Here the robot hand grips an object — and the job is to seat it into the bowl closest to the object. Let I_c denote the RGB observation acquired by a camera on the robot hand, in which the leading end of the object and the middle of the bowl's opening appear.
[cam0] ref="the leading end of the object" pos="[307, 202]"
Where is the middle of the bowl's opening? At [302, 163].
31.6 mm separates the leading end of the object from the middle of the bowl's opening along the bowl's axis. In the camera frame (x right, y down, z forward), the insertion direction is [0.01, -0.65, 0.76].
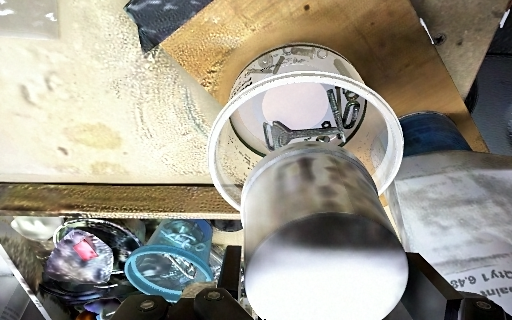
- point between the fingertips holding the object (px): [317, 263]
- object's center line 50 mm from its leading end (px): [323, 266]
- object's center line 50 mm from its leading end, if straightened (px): [317, 289]
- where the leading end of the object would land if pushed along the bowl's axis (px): [302, 163]
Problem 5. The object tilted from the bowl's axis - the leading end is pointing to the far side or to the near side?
far side
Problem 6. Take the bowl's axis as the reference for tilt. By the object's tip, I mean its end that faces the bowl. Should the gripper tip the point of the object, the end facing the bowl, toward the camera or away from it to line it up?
Toward the camera
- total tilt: 16°
